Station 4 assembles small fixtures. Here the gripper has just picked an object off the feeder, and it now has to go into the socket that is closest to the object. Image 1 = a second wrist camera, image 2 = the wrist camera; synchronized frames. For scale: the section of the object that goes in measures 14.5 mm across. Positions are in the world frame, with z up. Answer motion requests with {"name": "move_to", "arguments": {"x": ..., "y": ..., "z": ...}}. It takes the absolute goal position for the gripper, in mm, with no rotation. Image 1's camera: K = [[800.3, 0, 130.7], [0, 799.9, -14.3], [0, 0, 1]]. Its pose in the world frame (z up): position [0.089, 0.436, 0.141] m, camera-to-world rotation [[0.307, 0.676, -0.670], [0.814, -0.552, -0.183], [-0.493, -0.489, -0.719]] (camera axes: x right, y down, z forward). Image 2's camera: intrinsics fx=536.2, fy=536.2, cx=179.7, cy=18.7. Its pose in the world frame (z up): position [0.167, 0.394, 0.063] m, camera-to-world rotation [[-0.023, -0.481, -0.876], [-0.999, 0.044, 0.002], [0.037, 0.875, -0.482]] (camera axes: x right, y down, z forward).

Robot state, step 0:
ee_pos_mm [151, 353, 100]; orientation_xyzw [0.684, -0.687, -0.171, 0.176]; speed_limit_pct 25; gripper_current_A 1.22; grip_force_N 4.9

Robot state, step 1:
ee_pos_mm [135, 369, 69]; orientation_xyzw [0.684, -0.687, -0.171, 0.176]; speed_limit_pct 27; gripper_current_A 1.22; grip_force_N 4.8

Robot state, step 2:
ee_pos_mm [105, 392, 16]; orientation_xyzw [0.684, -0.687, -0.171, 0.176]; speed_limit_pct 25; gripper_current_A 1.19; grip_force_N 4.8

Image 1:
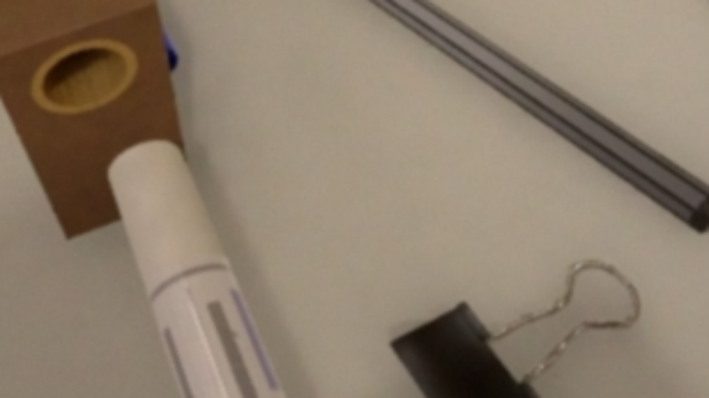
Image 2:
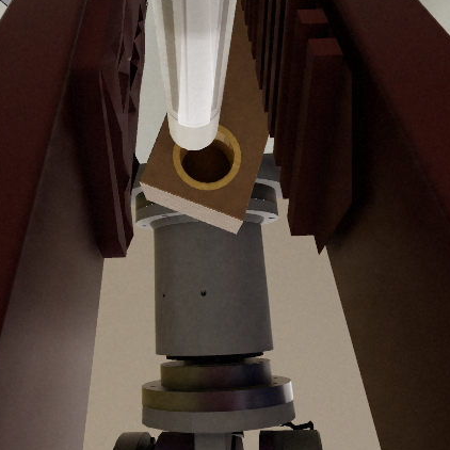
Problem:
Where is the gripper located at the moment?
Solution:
[105, 392, 16]

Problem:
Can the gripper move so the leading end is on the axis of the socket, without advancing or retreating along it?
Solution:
{"name": "move_to", "arguments": {"x": 105, "y": 388, "z": 19}}

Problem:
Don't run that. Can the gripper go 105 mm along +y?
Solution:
{"name": "move_to", "arguments": {"x": 105, "y": 497, "z": 16}}

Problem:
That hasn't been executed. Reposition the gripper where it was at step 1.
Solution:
{"name": "move_to", "arguments": {"x": 135, "y": 369, "z": 69}}
